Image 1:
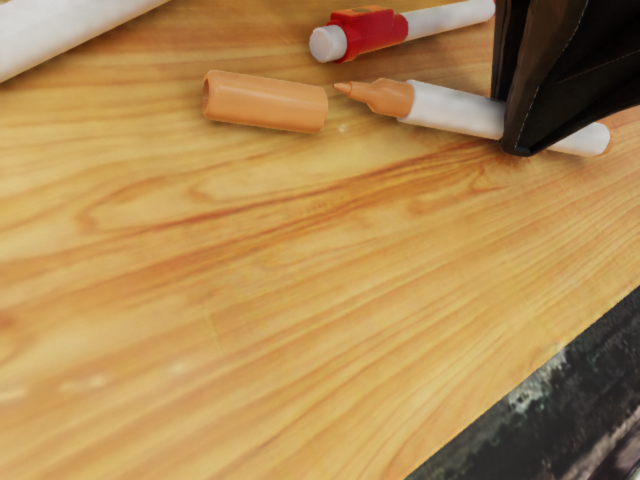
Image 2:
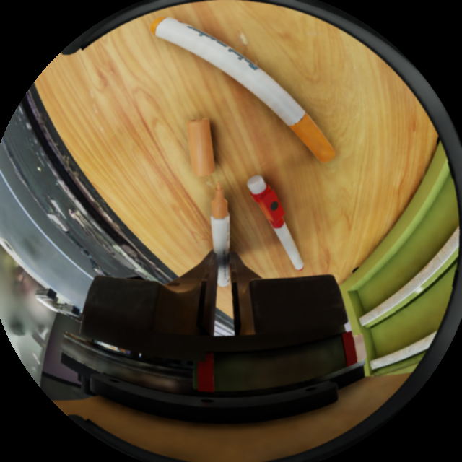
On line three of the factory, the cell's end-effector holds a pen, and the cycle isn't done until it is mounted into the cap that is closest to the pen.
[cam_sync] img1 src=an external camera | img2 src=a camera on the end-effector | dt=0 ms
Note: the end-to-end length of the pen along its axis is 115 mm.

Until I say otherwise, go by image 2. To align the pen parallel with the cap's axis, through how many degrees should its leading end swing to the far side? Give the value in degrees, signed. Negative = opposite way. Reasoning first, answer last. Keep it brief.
Leading end at [218, 181]
50 mm back along its center line: [221, 241]
If it were straight, that would be at [225, 240]
The difference has a component of 0.3 px to the near side
At about 0.95 px/mm, that's 0.3 / 0.95 = 0.3 mm
Its tail end leans asin(0.3 / 50) = 0° that way
=> 0

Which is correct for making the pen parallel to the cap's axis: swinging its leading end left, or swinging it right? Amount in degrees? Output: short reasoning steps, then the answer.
Leading end at [218, 181]
50 mm back along its center line: [221, 241]
If it were straight, that would be at [225, 240]
The difference has a component of 4.2 px left
At about 1.3 px/mm, that's 4.2 / 1.3 = 3.2 mm
Its tail end leans asin(3.2 / 50) = 4° that way, so its leading end points right
=> left, 4°

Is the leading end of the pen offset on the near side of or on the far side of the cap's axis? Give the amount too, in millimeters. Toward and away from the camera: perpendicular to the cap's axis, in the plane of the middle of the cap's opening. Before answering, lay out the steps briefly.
Image 2: leading end at [218, 181], cap at [204, 172]
Image 1: leading end at [333, 85], cap at [318, 110]
Let g be the gap along the axis, d the offset away from image 2's camera, and s the offset to the right in image 2
s ≈ 7.7 mm
In image 2 it looks 6.6 mm out along the axis: 0.92 g - 0.39 d + 0.02 s = 6.6
In image 1 it looks -7.4 mm across the axis (down is positive): 0.81 d - 0.58 s = -7.4
Solving: g = 5.5 mm, d = -3.6 mm
=> near side, 3.6 mm
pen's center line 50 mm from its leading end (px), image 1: [470, 114]
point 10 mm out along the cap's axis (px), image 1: [349, 115]
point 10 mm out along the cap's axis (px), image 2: [206, 187]
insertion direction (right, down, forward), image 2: [-0.06, -0.73, -0.69]
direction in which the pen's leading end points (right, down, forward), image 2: [0.01, -0.74, -0.68]
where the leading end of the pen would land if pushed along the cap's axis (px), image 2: [217, 172]
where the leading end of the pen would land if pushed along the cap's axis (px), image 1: [316, 82]

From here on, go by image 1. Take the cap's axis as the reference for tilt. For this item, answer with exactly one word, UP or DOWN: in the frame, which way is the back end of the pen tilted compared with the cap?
DOWN

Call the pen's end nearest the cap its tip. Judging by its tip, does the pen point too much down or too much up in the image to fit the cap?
up
